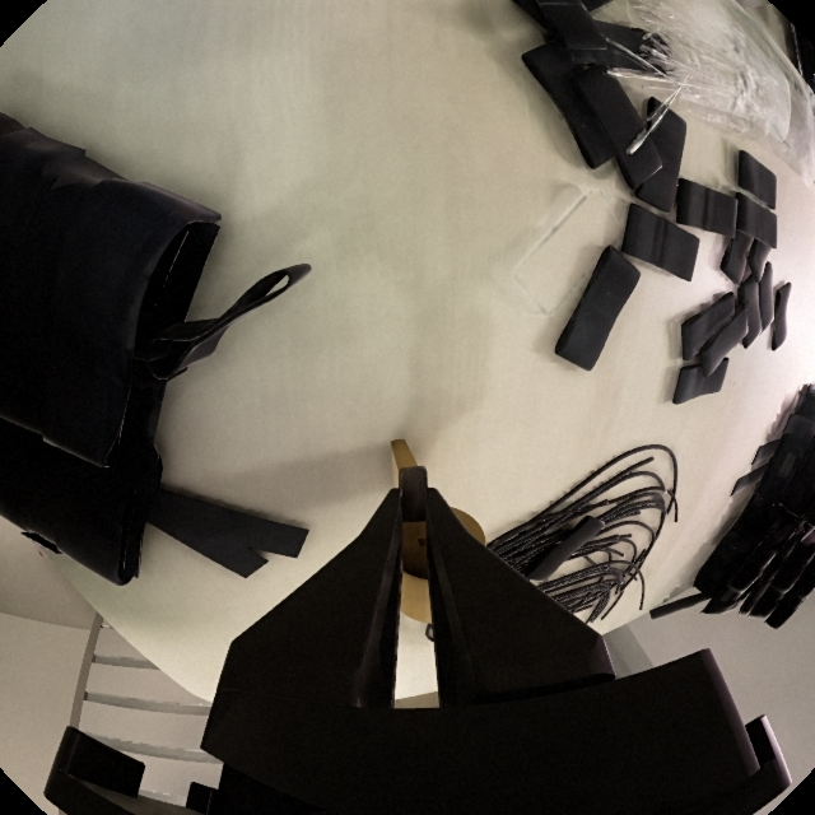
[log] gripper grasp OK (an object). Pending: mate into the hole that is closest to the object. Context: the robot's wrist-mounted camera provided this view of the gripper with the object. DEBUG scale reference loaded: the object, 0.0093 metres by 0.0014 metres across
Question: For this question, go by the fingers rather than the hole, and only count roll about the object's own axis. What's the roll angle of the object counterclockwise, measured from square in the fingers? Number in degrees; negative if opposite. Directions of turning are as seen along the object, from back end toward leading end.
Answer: 1
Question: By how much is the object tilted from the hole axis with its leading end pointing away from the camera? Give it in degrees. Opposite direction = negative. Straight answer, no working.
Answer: -7
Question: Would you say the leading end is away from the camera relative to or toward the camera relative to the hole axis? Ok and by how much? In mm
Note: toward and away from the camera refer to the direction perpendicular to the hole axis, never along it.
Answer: Away, 2 mm
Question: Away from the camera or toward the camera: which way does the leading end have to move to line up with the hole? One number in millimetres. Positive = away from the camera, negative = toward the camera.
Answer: -2
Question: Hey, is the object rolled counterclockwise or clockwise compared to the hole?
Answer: Clockwise
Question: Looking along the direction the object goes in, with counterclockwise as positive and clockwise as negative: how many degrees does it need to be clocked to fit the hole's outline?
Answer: 12°
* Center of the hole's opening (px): (435, 539)
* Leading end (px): (414, 520)
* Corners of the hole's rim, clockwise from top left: (417, 539), (450, 532), (453, 539), (420, 546)
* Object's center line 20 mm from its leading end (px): (411, 468)
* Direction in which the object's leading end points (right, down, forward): [0.04, 0.92, 0.38]
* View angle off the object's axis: 50 degrees
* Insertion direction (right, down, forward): [0.03, 0.87, 0.49]
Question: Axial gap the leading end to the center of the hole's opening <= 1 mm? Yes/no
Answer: No
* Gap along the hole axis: 7 mm
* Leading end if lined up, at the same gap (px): (436, 524)
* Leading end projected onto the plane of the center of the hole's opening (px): (414, 535)
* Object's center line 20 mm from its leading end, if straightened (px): (412, 473)
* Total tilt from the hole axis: 7 degrees
